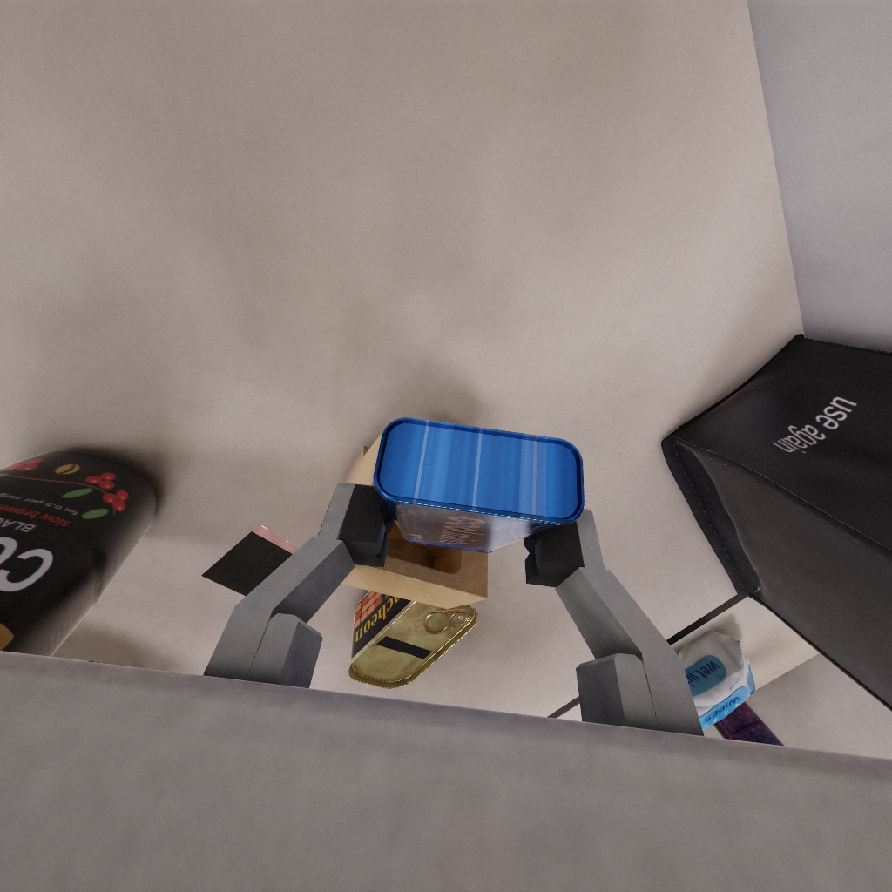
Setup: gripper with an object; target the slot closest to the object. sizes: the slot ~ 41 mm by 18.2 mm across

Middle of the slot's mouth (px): (424, 545)
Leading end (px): (450, 526)
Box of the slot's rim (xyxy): [379, 513, 462, 576]
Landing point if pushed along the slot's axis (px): (424, 541)
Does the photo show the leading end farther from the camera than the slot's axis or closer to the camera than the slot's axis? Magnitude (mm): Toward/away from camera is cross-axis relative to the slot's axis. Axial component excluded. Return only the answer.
Farther, 1 mm
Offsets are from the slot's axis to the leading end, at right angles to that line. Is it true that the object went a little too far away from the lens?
Yes
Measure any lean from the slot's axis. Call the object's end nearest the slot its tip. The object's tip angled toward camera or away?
away
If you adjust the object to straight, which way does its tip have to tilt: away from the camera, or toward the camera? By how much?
Toward the camera, 31 degrees
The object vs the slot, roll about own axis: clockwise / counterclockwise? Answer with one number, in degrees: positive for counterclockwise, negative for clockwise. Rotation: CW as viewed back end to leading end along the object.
+3
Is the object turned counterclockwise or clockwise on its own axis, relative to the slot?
Counterclockwise
